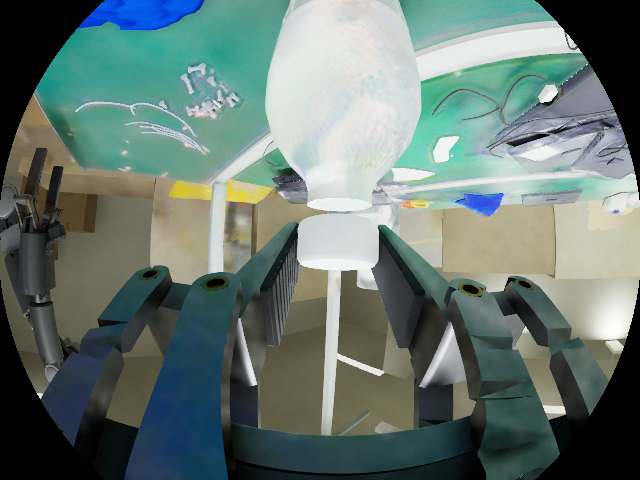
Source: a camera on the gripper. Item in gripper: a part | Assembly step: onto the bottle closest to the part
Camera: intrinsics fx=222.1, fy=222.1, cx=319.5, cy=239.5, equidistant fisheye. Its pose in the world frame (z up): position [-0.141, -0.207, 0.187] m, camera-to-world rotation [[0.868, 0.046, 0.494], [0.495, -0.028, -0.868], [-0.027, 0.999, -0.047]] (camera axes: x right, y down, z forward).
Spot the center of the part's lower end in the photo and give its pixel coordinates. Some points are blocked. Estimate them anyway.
(338, 227)
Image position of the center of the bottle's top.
(339, 205)
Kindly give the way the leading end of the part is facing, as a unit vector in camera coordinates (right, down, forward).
[0.04, -0.97, 0.25]
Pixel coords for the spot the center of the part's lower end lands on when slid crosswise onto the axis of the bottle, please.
(338, 228)
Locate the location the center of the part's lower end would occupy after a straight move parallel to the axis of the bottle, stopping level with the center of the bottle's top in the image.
(338, 204)
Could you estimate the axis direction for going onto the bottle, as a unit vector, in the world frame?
[0.00, 0.00, -1.00]
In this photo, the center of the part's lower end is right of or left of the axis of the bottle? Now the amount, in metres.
0.0003 m left
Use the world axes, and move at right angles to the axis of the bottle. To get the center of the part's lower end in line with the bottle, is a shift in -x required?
no
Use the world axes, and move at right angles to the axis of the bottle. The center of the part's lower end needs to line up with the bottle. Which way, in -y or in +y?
-y
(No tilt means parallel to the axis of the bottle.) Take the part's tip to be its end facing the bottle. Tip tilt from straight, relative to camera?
12° away from the camera.
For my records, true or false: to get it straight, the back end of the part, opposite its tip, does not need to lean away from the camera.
False
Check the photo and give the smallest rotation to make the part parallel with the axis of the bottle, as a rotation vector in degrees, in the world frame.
[10, 7, 0]
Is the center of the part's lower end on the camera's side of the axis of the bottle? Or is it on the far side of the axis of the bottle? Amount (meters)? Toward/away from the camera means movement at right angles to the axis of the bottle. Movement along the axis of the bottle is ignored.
Hard to tell from this view: probably between 0.0110 m to the camera's side and 0.0010 m to the camera's side. I'd look again from closer, or from another side.
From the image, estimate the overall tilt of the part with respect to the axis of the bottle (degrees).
12
